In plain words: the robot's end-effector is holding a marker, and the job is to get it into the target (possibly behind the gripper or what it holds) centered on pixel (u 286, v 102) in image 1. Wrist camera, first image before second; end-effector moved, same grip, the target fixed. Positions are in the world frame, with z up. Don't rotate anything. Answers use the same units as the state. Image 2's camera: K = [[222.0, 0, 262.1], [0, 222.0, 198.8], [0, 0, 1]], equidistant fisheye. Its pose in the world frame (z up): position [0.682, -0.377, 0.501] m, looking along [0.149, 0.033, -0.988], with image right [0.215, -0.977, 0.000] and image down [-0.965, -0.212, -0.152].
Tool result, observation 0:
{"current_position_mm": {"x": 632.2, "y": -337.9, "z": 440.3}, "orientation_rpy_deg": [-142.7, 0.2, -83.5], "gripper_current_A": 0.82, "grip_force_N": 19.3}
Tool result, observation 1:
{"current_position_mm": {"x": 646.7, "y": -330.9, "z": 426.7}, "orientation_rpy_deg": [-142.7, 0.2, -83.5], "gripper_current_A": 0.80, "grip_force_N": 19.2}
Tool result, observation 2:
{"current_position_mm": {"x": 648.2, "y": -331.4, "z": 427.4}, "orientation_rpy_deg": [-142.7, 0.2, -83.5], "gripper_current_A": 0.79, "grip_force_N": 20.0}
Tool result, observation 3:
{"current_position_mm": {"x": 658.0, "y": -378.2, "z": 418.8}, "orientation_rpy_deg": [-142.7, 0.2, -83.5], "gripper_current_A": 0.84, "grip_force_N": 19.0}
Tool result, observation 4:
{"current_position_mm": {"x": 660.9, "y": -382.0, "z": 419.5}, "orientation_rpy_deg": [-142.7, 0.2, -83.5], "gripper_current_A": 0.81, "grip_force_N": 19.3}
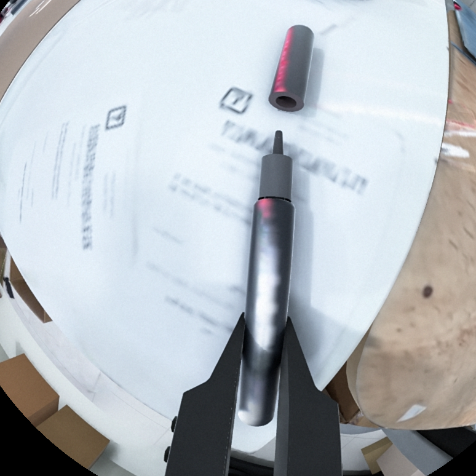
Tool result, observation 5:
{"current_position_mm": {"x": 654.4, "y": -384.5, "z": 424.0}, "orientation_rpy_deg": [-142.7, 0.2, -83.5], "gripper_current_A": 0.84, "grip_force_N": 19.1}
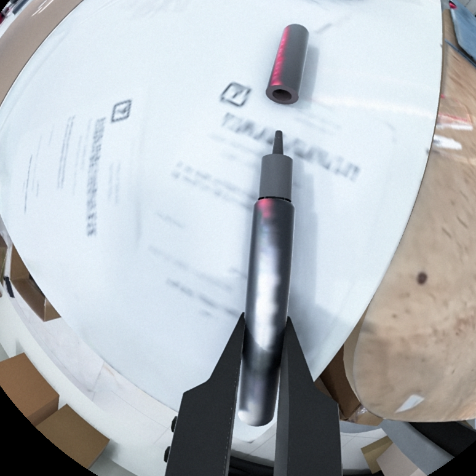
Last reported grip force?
19.1 N

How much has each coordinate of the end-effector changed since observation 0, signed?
{"x": 22.2, "y": -46.6, "z": -16.3}

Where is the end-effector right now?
{"x": 654.4, "y": -384.5, "z": 424.0}

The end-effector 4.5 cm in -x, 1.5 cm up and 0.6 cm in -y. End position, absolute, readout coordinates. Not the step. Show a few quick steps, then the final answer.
Now at {"x": 654.4, "y": -384.5, "z": 424.0}
Move by {"x": -45.0, "y": -6.0, "z": 15.0}
x: 654.4 - 45.0 = 609.4
y: -384.5 - 6.0 = -390.5
z: 424.0 + 15.0 = 439.0
=> {"x": 609.4, "y": -390.5, "z": 439.0}
